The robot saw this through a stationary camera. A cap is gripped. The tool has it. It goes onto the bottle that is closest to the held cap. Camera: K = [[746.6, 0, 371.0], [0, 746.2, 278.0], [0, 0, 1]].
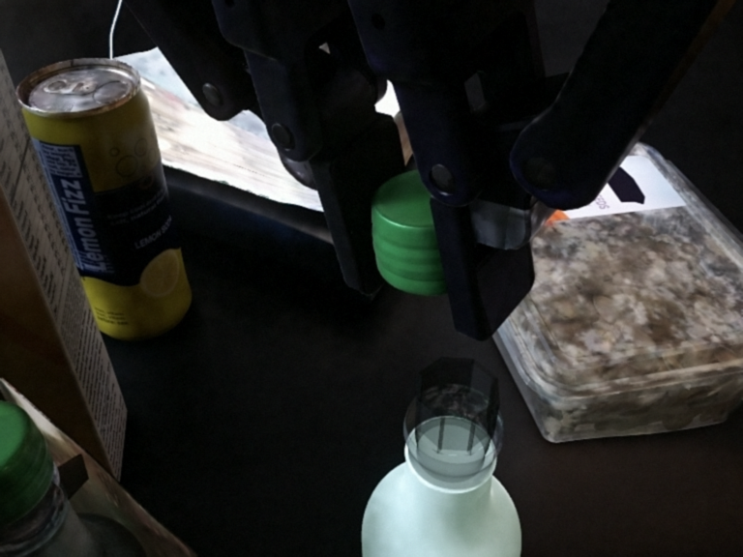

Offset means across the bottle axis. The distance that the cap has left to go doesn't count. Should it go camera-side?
Yes.
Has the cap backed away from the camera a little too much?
Yes
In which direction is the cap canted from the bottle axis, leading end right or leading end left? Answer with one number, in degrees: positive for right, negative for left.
6
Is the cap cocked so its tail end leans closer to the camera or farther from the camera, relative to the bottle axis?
Farther
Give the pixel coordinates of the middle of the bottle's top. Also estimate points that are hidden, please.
(458, 387)
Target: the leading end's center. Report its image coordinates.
(433, 262)
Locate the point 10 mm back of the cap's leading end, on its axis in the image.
(431, 225)
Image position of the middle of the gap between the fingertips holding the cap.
(436, 286)
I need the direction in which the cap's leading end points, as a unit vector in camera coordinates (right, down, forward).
[0.10, 0.79, 0.61]
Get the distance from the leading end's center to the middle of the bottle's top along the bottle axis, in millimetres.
32
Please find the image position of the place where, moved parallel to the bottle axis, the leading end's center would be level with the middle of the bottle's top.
(426, 356)
